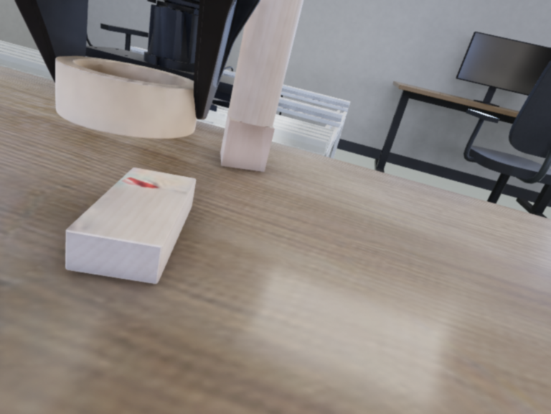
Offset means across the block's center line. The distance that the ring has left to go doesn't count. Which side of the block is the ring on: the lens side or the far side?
the lens side
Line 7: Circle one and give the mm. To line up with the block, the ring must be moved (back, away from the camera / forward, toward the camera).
Back, away from the camera, 4.9 mm
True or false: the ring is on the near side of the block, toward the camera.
True
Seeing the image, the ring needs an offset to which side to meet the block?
The right
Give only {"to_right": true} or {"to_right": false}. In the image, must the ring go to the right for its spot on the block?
{"to_right": true}
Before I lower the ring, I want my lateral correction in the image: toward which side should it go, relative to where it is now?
The right.
